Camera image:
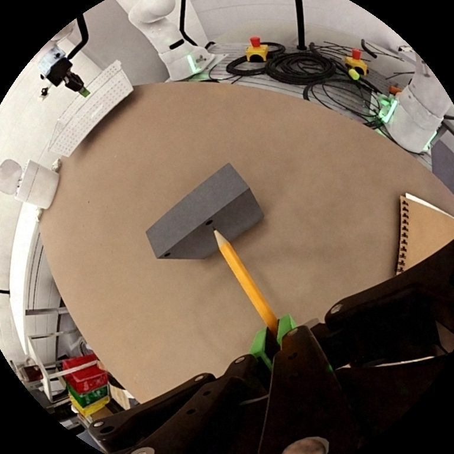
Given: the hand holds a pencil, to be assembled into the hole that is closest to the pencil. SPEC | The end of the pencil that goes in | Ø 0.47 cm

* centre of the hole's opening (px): (209,222)
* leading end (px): (212,226)
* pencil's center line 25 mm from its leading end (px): (231,257)
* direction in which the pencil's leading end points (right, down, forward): [-0.51, -0.80, 0.32]
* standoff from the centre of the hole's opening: 5 mm
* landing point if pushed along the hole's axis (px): (208,220)
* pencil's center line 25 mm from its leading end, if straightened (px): (231,257)
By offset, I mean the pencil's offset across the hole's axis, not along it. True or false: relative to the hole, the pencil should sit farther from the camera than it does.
True
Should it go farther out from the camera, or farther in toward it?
Farther out from the camera, 3 mm.
